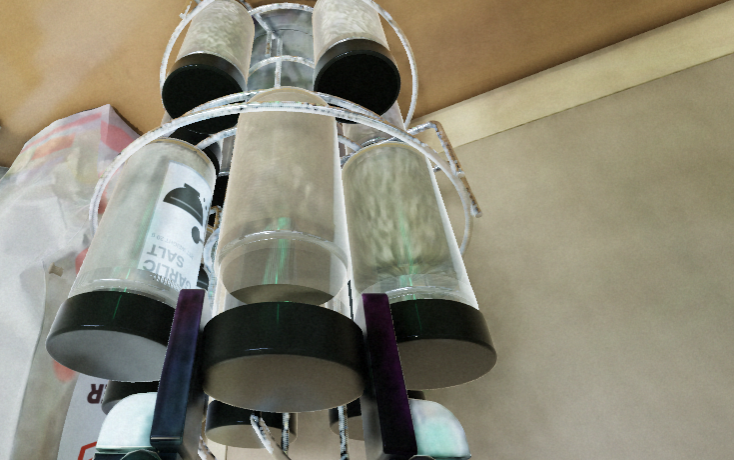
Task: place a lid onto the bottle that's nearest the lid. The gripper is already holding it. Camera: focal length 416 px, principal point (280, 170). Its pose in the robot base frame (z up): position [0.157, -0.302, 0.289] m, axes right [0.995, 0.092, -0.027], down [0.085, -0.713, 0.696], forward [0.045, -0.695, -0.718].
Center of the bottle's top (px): (282, 282)
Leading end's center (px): (282, 340)
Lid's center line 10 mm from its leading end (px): (282, 377)
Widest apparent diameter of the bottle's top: 120 px
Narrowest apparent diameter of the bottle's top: 64 px
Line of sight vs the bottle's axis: 59°
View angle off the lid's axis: 67°
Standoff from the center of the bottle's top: 17 mm
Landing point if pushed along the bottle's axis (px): (284, 286)
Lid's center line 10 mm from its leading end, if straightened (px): (282, 377)

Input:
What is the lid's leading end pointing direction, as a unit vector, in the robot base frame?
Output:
[0.00, 0.01, -1.00]

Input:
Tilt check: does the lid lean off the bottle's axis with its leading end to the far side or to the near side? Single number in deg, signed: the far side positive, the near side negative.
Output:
0

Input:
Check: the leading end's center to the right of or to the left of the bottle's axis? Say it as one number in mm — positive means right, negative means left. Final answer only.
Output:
1

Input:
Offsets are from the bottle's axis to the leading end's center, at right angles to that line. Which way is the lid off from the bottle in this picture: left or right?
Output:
right

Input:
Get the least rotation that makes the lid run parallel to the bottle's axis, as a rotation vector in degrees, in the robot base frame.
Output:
[0, 0, 0]

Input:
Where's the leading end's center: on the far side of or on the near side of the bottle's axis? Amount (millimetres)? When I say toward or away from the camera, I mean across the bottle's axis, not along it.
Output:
2 mm to the far side

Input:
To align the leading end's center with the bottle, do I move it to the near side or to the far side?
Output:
Near side
